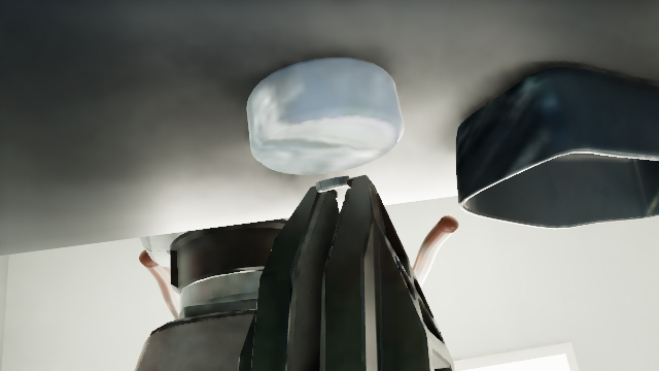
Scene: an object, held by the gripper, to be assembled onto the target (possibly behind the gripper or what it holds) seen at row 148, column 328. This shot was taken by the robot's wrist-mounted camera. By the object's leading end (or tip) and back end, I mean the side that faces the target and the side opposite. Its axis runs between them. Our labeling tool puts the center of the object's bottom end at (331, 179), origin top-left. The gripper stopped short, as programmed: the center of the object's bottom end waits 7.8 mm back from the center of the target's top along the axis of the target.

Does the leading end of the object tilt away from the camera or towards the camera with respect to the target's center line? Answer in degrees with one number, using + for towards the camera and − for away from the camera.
17
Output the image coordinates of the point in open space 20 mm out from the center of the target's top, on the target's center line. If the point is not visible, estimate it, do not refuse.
(341, 230)
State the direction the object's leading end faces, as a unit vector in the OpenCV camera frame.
[-0.27, -0.96, 0.03]
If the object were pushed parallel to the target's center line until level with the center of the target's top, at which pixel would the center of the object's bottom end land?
(327, 148)
